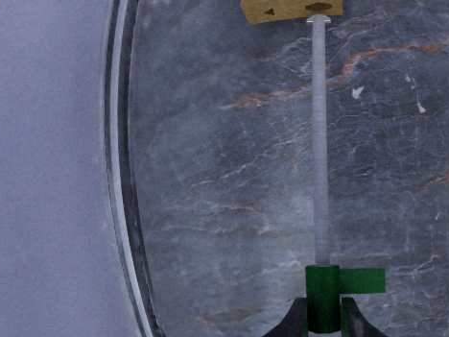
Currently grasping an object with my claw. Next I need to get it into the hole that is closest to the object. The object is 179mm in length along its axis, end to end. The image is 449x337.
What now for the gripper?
It's lined up and straight, so push it straight in.
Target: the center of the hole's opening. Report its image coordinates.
(318,6)
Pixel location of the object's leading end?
(318,15)
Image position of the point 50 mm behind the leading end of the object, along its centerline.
(318,81)
